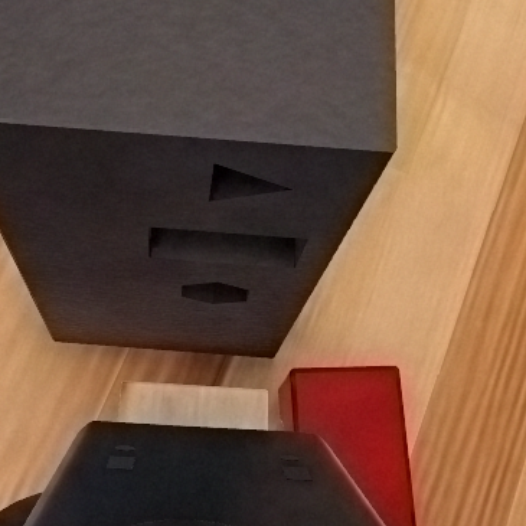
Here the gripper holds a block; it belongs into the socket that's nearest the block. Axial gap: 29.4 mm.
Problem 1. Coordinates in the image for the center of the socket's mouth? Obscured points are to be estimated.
(224,248)
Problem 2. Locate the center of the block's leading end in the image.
(193,399)
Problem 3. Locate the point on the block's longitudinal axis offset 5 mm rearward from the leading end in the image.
(191,422)
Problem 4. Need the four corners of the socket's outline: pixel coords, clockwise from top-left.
(147,226), (308,239), (294,268), (148,257)
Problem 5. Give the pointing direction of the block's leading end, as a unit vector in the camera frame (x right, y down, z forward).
[0.06, -0.80, 0.60]
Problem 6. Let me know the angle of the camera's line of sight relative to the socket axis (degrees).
70
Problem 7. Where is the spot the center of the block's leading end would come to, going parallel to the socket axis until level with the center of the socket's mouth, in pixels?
(202,260)
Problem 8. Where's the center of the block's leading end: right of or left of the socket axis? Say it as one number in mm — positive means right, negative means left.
-4.5
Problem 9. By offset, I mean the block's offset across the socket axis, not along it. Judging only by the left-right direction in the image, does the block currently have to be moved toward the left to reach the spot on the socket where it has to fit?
No
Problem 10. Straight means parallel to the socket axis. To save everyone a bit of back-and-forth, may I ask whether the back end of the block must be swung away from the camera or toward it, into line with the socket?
Away
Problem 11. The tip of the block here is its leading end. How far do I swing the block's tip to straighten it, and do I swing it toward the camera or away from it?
17°, toward the camera
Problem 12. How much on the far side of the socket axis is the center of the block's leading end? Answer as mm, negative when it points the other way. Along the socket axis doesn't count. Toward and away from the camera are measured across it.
8.4
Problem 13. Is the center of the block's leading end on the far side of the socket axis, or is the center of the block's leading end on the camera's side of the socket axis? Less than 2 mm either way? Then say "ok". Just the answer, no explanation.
far side
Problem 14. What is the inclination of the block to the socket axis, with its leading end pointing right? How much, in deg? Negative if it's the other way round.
-1
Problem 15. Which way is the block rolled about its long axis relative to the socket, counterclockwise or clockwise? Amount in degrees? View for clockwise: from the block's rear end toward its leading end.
1° counterclockwise
